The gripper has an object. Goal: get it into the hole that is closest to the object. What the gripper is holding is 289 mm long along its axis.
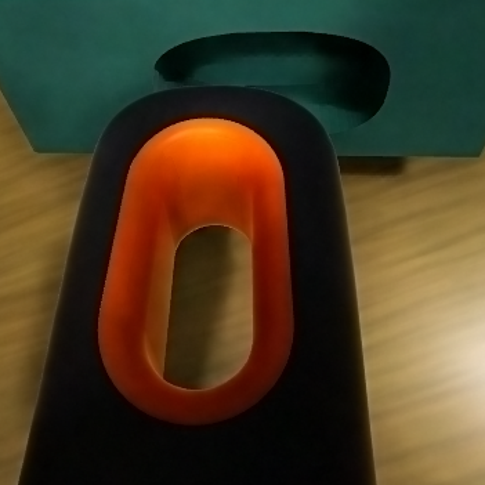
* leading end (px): (217, 111)
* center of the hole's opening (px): (267, 89)
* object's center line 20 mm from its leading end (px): (211, 221)
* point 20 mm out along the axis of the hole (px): (270, 199)
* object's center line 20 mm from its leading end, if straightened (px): (211, 222)
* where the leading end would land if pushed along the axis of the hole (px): (217, 102)
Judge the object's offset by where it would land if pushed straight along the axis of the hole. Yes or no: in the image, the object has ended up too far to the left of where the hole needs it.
Yes
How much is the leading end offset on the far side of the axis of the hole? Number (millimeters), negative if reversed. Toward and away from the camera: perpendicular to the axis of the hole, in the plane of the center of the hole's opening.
3.7
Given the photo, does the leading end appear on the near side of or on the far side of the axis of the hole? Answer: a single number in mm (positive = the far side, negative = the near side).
3.7
